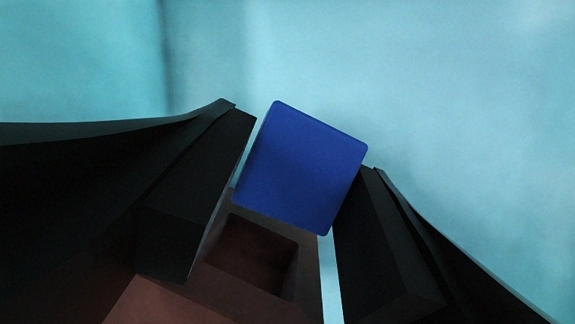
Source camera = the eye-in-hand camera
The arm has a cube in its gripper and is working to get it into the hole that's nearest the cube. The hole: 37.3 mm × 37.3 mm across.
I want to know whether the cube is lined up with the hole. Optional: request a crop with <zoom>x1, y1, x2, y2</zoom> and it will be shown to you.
<zoom>110, 14, 420, 324</zoom>
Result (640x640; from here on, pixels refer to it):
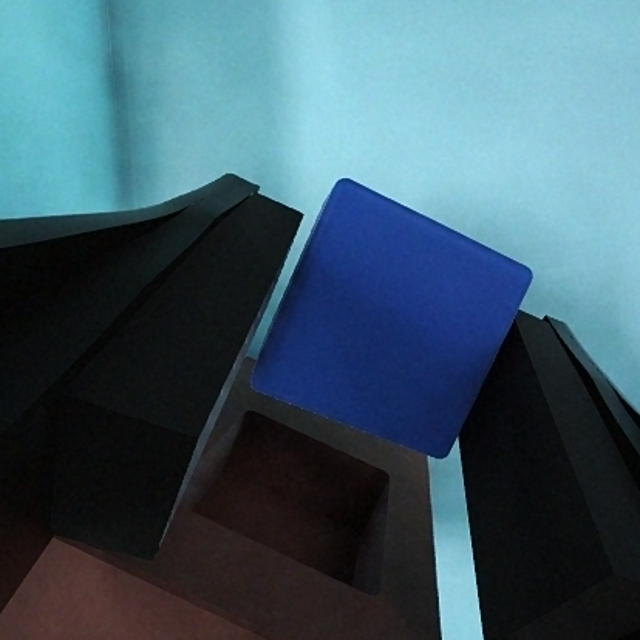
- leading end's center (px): x=340, y=392
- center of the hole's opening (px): x=300, y=483
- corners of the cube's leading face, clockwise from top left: x=263, y=339, x=400, y=394, x=447, y=466, x=244, y=390
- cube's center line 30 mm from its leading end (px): x=407, y=247
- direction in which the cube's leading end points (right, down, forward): [-0.41, 0.91, 0.07]
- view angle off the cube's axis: 74 degrees
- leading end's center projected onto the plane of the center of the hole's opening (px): x=300, y=483

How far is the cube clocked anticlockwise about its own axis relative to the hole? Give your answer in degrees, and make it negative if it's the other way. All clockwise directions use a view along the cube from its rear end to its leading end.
13

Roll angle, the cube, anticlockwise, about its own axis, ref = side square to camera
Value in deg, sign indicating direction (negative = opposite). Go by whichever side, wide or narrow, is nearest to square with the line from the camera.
13

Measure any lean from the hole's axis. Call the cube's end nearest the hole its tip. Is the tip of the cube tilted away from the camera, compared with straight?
No
